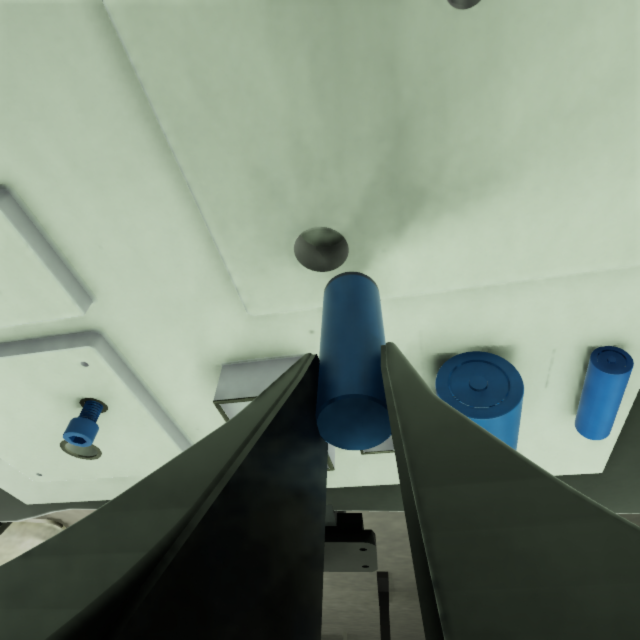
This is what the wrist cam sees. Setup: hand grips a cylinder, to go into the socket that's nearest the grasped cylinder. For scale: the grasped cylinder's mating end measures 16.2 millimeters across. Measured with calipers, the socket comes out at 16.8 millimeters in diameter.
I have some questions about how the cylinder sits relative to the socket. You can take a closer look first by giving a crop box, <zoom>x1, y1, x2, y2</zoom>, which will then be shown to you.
<zoom>220, 220, 560, 560</zoom>
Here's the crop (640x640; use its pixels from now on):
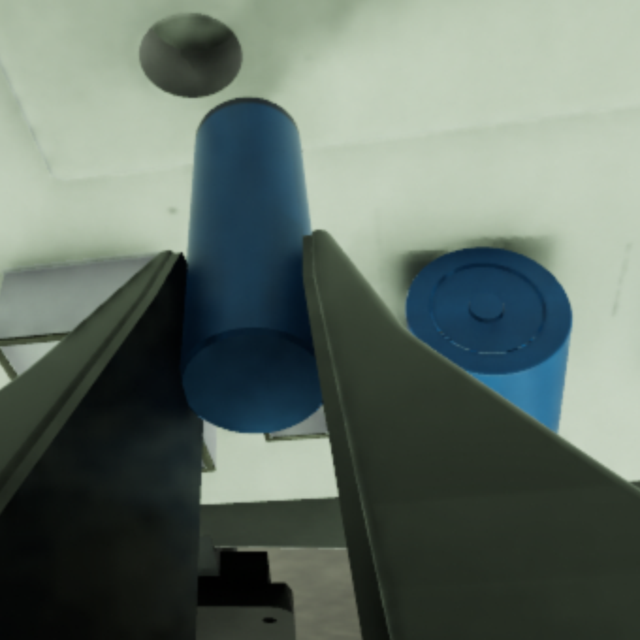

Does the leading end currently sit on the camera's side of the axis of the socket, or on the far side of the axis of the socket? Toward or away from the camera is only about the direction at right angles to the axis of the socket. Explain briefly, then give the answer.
Leading end at [247, 141], socket at [190, 57]
Gap along the axis ≈ 16.0 mm
Pushed straight in, it lands at [247, 78]
Its miss has a component of 18.7 px away from the camera
Scale that way ≈ 4.89 px/mm
Offset = 18.7 / 4.89 = 3.8 mm
=> Far side

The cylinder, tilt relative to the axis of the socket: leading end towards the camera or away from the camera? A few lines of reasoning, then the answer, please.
If it were straight, the cylinder would be seen about 42° from end-on
It's seen about 31° from end-on
Its rear end leans 42 - 31 = 11° towards the camera, so its leading end points away from the camera
=> Away

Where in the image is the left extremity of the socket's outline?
[139, 56]

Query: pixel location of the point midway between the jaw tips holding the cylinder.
[242, 265]

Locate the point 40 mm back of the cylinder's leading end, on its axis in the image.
[250, 322]

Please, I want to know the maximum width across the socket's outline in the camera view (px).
102 px

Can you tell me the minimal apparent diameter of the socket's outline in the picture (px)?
82 px

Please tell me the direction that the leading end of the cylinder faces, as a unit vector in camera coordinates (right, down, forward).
[0.05, -0.56, 0.82]

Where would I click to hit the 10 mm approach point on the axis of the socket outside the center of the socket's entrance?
[187, 95]

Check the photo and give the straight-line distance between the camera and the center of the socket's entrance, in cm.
14.1 cm

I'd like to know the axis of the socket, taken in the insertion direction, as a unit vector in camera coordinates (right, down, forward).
[0.05, -0.70, 0.71]
